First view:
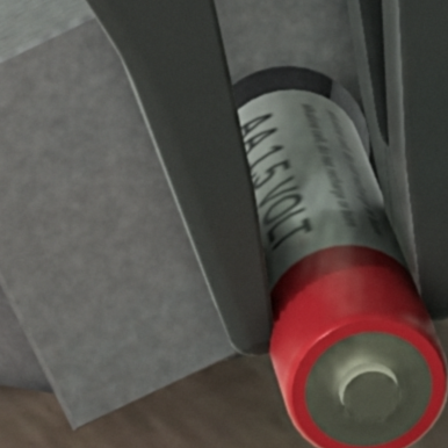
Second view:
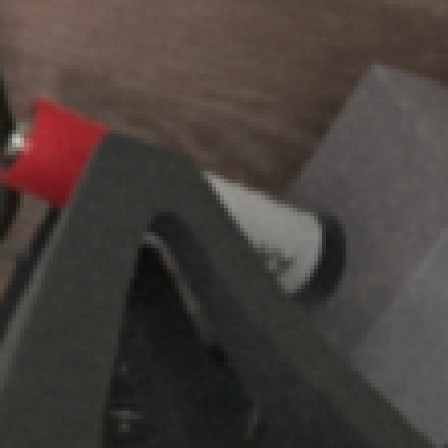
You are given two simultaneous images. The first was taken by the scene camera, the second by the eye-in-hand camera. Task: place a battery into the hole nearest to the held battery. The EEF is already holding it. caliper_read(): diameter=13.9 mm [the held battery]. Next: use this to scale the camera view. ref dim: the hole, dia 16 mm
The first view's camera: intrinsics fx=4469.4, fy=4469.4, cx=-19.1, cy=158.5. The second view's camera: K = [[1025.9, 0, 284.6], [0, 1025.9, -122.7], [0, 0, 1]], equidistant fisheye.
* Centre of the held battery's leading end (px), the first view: [286, 155]
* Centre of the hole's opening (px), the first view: [285, 149]
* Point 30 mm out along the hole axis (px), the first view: [321, 226]
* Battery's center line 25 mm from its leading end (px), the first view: [326, 269]
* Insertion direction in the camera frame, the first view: [-0.04, -0.23, 0.97]
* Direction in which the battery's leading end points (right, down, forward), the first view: [-0.08, -0.40, 0.91]
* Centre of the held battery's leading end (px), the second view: [299, 256]
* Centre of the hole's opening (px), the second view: [315, 259]
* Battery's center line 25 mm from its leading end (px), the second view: [161, 201]
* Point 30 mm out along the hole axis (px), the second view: [152, 223]
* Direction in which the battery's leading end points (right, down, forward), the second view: [0.83, 0.47, 0.30]
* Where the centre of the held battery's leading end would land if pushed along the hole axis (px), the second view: [316, 260]
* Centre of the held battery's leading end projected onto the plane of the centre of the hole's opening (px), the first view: [282, 147]

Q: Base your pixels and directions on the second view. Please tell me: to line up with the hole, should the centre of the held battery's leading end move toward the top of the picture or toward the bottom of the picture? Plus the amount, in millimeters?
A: 0 mm

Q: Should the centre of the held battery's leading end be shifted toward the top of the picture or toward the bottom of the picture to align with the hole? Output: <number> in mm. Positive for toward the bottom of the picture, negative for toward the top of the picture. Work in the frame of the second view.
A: 0

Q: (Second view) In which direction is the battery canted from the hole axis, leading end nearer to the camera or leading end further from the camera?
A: Nearer

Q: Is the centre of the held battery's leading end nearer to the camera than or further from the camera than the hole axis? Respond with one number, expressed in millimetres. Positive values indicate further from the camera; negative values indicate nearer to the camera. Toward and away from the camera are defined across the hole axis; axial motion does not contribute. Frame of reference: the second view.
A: 0

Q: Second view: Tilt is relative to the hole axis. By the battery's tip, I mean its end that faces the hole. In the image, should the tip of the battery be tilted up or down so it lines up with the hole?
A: up

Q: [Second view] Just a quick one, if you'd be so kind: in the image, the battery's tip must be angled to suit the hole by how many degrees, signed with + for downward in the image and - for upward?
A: -8°

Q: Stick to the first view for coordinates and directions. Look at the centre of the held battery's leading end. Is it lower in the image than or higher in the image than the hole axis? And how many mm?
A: 0 mm
